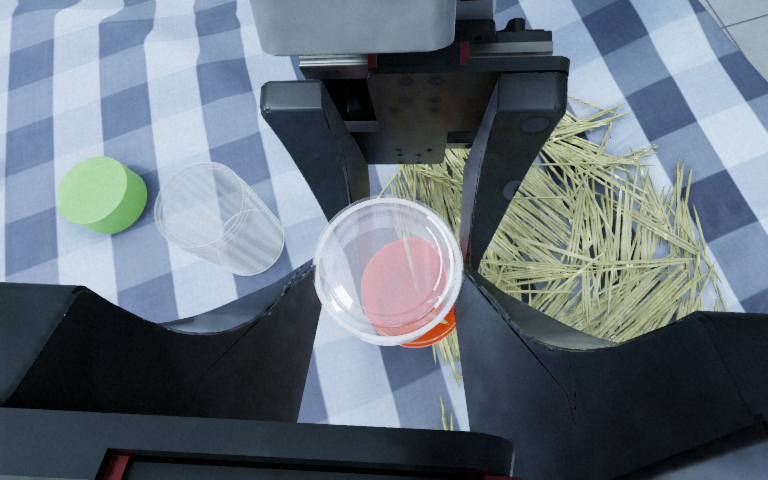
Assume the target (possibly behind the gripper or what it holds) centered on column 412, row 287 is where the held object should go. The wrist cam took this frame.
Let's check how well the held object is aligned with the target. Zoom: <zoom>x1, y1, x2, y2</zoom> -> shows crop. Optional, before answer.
<zoom>280, 140, 540, 400</zoom>
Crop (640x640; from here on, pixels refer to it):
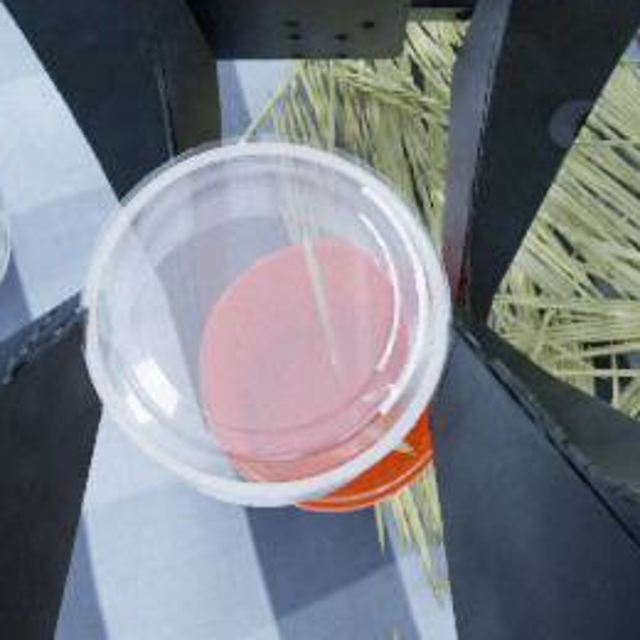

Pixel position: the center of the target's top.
[327, 363]

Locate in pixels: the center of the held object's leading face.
[265, 351]

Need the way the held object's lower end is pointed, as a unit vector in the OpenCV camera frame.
[0.01, 0.30, 0.95]

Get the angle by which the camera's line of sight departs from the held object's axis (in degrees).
12

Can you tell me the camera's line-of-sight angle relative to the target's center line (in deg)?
11

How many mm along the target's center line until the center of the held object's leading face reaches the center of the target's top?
Can't tell exactly when looking along the axis: roughly 10 to 29 mm. A side view would help.

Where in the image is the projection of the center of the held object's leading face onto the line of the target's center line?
[324, 348]

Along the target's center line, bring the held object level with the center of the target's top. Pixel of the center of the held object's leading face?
[272, 366]

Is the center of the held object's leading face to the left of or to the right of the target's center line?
Left

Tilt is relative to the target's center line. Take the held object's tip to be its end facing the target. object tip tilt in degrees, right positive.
-5

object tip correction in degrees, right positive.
5
